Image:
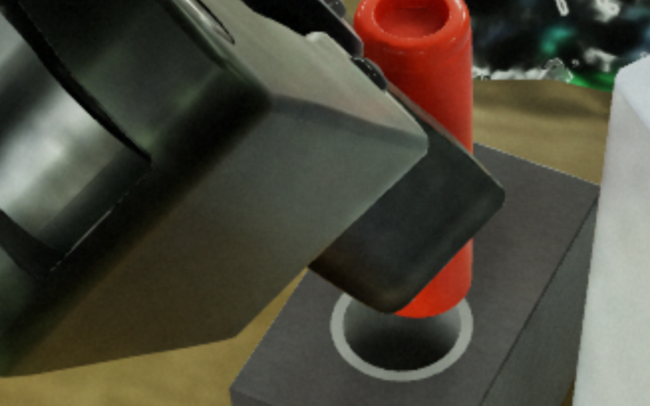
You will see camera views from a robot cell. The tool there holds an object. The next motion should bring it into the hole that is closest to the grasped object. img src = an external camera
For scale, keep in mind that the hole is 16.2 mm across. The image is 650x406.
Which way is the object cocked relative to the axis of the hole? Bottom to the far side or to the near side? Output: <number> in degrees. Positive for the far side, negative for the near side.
-3
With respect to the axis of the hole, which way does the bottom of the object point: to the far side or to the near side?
Near side
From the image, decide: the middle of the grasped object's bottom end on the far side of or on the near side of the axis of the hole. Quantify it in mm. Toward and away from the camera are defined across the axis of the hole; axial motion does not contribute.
Far side, 3 mm
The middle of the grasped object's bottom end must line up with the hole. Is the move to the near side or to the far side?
Near side
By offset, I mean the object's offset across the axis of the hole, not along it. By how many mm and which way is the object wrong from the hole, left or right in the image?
2 mm right
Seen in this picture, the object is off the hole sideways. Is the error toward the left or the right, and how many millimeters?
Toward the right, 2 mm
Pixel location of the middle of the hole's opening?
(401, 323)
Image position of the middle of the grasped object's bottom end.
(418, 278)
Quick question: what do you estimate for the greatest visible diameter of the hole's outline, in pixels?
118 px
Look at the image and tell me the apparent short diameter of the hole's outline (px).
93 px
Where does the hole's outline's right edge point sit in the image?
(461, 322)
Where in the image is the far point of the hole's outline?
(401, 277)
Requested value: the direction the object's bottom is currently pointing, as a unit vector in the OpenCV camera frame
[0.01, 0.61, 0.79]
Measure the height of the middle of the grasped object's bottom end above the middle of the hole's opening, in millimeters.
6 mm
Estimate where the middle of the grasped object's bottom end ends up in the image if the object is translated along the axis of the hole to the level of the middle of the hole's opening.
(418, 307)
